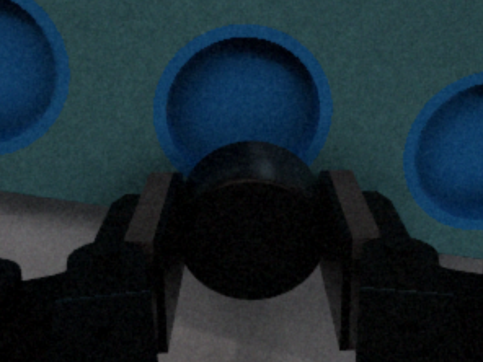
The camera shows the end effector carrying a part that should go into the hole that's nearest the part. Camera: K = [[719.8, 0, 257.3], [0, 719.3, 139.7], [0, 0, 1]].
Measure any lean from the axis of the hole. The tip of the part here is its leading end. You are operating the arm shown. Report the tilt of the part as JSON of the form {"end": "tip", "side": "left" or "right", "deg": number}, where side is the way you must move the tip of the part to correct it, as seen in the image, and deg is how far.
{"end": "tip", "side": "left", "deg": 4}
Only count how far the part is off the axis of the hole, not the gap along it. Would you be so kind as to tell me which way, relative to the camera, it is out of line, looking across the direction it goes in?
Away from the camera
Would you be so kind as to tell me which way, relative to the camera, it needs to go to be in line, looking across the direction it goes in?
Toward the camera
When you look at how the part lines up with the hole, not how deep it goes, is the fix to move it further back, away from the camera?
No
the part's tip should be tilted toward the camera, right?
no
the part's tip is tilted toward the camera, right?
yes
